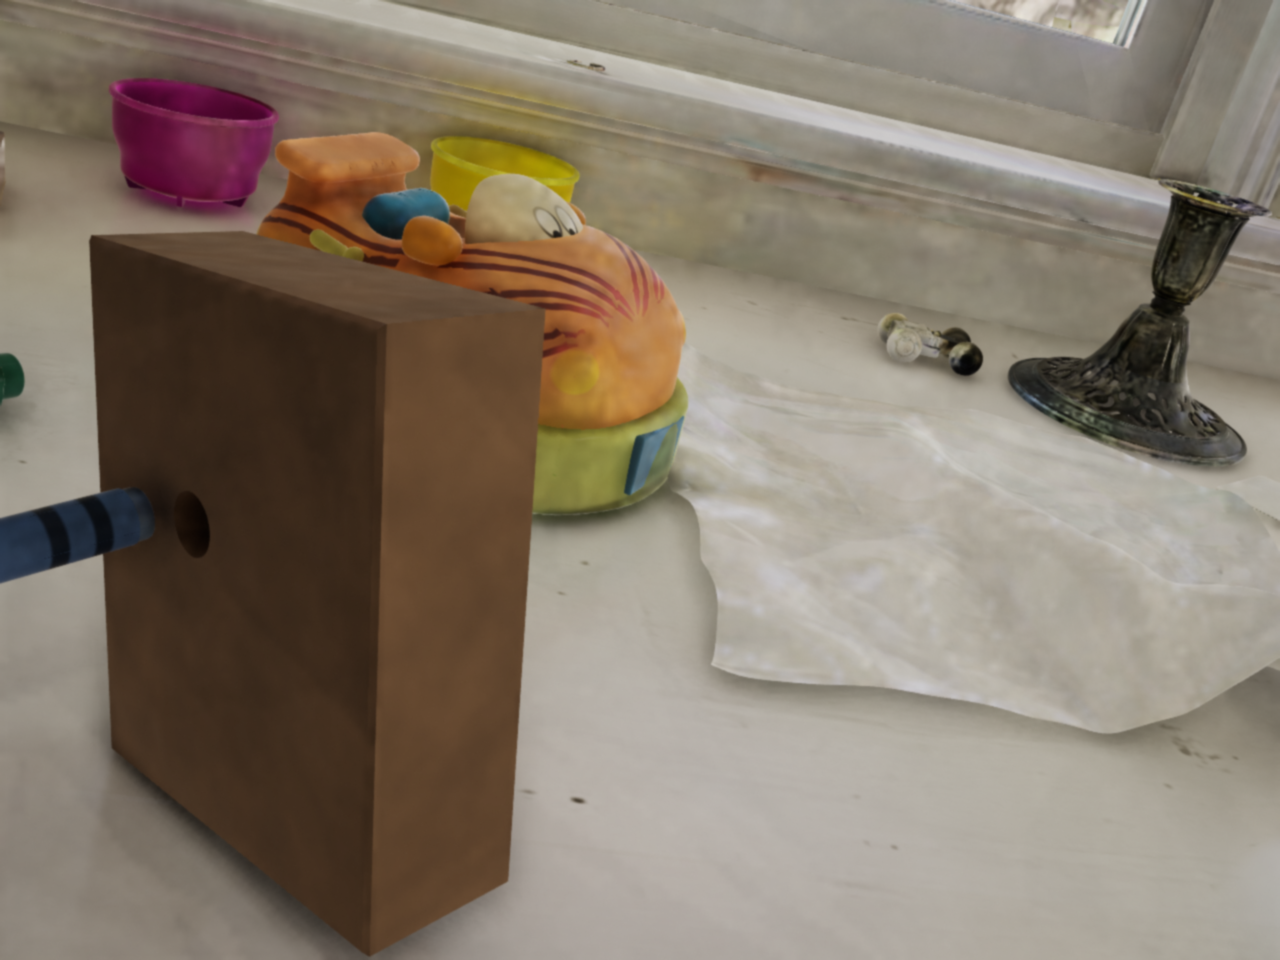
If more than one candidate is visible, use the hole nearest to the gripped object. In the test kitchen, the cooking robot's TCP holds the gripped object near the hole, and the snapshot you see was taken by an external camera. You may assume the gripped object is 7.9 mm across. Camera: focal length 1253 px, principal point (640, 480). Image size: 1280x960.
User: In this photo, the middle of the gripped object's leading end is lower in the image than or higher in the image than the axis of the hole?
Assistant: higher
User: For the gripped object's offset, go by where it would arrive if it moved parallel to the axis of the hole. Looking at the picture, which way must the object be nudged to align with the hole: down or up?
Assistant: Down
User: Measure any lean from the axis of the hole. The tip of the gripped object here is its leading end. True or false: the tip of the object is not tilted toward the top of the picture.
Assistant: False
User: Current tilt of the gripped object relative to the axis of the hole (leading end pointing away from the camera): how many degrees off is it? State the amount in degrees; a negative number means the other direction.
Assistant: -1
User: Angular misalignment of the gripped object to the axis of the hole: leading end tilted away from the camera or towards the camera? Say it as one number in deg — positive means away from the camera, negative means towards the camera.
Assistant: -1
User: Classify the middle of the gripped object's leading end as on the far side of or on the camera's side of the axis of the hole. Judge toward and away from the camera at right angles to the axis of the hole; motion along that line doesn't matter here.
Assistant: far side
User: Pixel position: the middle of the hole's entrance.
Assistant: (191, 524)
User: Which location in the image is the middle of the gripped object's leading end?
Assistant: (142, 512)
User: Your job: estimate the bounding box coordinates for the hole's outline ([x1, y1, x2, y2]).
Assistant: [174, 490, 209, 558]
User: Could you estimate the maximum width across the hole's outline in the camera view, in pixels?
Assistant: 69 px
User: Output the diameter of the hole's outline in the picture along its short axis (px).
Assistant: 33 px
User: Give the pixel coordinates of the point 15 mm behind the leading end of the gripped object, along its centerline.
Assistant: (32, 542)
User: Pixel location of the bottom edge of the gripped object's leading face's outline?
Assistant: (150, 538)
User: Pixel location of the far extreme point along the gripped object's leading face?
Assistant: (131, 514)
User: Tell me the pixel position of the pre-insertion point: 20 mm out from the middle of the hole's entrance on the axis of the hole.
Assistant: (40, 556)
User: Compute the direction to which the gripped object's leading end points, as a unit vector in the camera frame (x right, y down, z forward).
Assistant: [0.66, -0.24, 0.72]
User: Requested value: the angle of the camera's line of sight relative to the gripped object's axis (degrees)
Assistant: 65°
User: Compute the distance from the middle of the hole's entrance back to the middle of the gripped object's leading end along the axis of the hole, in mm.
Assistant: 3 mm
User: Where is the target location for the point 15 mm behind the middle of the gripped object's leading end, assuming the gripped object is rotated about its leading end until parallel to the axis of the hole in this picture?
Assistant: (30, 534)
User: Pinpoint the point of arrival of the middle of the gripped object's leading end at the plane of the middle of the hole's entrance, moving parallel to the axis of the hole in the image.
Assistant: (162, 508)
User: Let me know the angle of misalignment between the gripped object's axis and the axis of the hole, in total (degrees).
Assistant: 4°
